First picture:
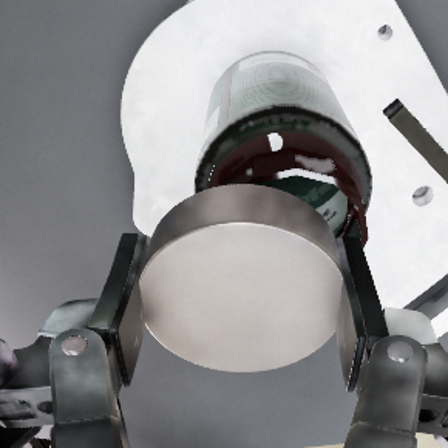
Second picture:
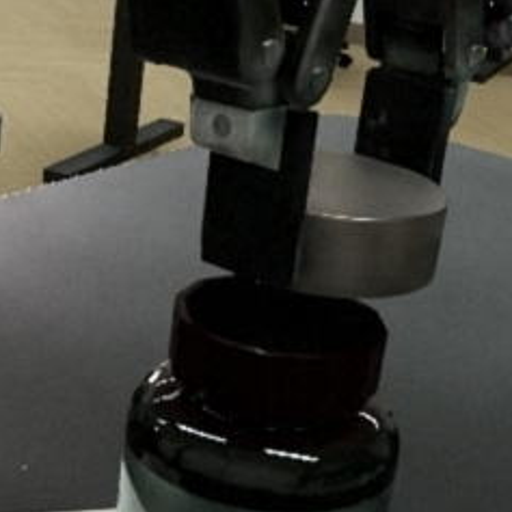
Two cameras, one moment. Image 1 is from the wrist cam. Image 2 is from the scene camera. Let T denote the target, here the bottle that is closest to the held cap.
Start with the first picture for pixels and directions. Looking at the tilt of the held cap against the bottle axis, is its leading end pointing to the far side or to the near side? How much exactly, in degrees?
0°
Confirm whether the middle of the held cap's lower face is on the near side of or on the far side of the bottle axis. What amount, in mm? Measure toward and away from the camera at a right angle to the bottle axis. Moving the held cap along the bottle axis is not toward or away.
0.6 mm to the far side
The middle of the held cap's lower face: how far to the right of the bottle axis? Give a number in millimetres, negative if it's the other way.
-14.4
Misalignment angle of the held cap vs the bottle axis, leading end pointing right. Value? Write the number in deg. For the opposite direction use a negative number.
0
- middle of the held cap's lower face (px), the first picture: (243, 265)
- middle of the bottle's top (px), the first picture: (290, 239)
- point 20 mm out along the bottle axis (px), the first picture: (296, 281)
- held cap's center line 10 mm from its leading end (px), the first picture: (242, 288)
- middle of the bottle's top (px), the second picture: (281, 313)
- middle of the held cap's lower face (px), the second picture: (317, 254)
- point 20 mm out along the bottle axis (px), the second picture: (294, 229)
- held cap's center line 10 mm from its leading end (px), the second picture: (323, 213)
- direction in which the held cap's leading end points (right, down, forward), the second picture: [-0.13, 0.91, 0.38]
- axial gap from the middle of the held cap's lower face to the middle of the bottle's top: 10.5 mm
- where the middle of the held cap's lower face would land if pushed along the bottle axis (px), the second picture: (310, 296)
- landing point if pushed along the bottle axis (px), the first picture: (243, 244)
